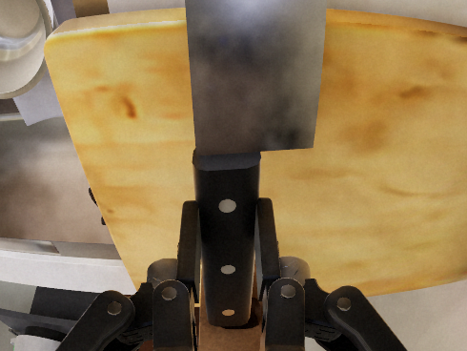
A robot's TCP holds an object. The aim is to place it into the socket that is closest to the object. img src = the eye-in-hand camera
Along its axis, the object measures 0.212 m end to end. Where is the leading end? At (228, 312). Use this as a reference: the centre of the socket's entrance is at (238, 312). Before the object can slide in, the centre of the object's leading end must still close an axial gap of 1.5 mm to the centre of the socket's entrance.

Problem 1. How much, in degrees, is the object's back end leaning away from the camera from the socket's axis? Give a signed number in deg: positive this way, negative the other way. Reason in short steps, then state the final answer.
If it were straight, the object would be seen about 20° from end-on
It's seen about 30° from end-on
Its back end leans 30 - 20 = 10° away from the camera, so its leading end points toward the camera
Answer: 10
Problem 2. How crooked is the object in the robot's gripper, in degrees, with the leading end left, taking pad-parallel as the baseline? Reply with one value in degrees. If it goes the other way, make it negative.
-1
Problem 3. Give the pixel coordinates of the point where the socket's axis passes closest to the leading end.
(238, 311)
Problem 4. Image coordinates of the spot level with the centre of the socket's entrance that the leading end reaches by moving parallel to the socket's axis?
(228, 313)
